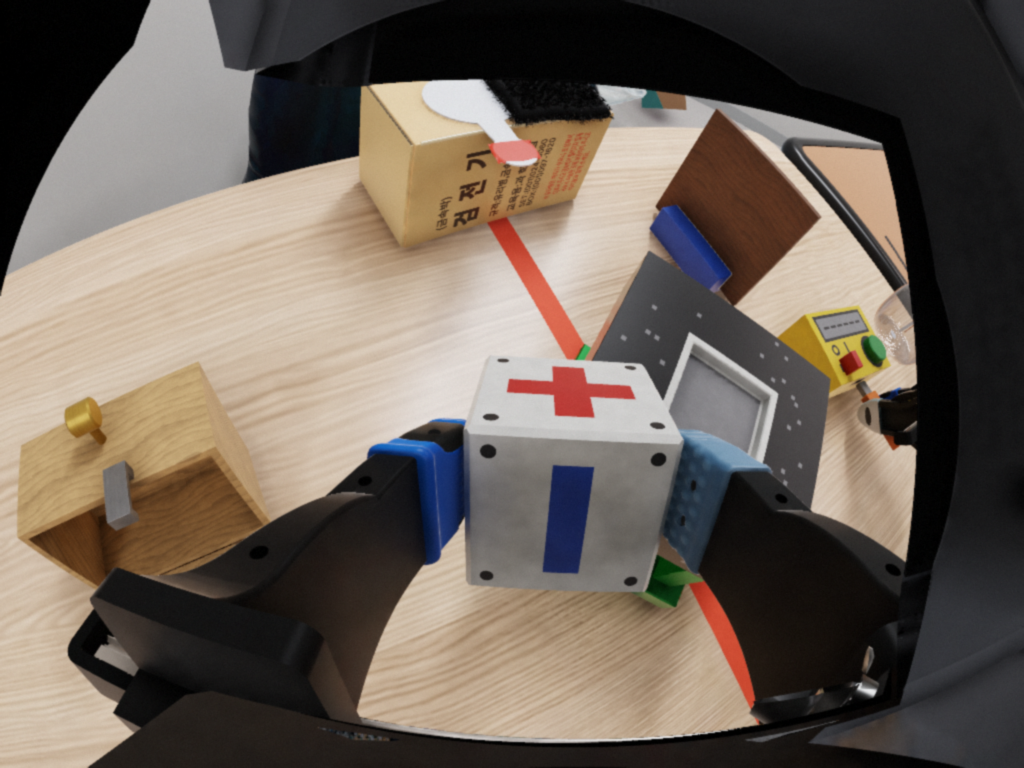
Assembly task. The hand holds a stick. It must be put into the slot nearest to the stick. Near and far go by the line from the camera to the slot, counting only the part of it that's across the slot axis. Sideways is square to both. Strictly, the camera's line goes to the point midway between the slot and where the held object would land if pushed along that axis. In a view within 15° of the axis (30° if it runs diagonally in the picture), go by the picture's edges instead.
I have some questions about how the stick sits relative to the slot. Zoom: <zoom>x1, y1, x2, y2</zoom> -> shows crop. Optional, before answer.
<zoom>800, 340, 900, 440</zoom>
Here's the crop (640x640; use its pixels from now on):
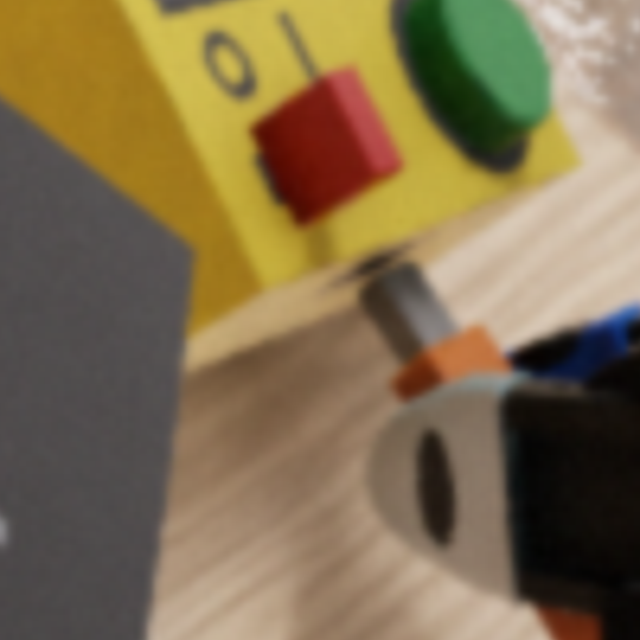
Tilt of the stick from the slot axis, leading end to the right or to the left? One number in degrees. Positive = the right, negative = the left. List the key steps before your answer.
Leading end at [382, 274]
10 mm back along its center line: [419, 329]
If it were straight, that would be at [410, 335]
The difference has a component of 10.0 px to the right
At about 6.41 px/mm, that's 10.0 / 6.41 = 1.6 mm
Its rear end leans asin(1.6 / 10) = 9° that way, so its leading end points to the left
Answer: -9
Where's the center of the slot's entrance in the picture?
[372, 265]
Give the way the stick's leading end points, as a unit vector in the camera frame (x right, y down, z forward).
[-0.36, -0.79, 0.49]
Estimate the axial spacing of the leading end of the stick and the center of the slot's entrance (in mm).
1.4
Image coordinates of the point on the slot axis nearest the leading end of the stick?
[376, 273]
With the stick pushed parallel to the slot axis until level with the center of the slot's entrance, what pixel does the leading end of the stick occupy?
[378, 266]
